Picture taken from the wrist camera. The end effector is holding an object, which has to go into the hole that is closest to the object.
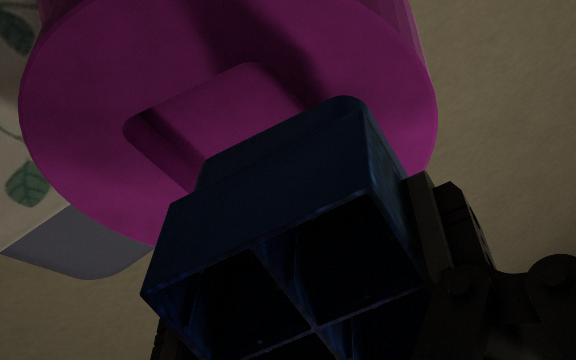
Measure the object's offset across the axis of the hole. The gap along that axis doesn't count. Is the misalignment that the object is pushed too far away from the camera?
No

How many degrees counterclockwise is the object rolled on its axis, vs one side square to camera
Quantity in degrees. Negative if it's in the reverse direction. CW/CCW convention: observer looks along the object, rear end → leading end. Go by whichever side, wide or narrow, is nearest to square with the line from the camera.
30

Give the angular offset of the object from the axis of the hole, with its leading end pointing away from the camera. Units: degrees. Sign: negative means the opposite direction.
15

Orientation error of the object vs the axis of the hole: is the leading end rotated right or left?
Right

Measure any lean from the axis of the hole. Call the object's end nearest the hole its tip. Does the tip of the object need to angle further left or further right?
Further left
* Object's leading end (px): x=316, y=197
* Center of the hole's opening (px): x=236, y=146
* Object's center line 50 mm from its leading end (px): x=315, y=315
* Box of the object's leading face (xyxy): [188, 85, 437, 289]
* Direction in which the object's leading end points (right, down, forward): [-0.02, -0.50, 0.87]
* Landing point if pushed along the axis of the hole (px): x=313, y=131
